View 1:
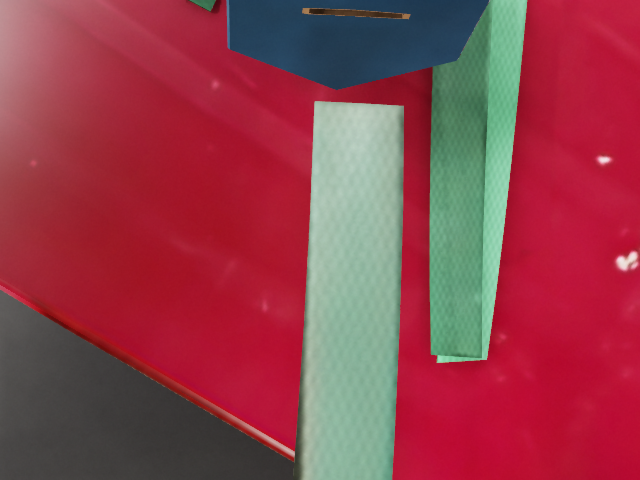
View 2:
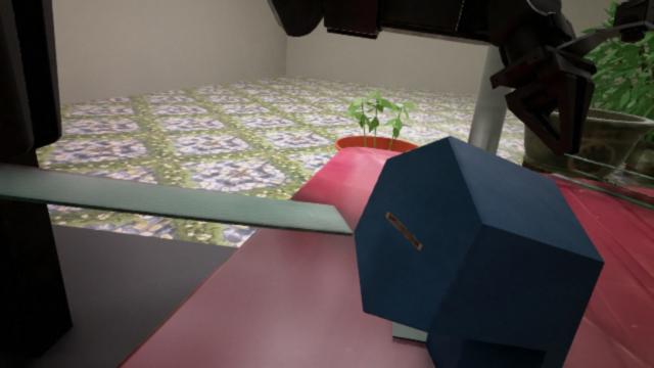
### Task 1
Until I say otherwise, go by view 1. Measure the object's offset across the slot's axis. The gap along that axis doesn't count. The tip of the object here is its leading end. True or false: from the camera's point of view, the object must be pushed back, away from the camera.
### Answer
False
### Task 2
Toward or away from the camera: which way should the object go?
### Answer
Toward the camera
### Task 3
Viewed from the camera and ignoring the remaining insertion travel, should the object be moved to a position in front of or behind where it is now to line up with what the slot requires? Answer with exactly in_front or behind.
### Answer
in_front
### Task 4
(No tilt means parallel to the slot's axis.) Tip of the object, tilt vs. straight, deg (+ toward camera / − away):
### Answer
8°
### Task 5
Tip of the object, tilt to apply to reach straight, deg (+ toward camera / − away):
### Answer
-8°
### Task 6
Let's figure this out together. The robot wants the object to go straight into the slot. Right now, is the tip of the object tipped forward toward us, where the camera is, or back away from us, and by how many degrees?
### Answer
Forward toward us, 8 degrees.
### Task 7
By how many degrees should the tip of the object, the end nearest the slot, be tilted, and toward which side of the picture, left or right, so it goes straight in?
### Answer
6° to the left
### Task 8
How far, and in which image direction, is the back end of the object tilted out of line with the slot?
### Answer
6° to the left
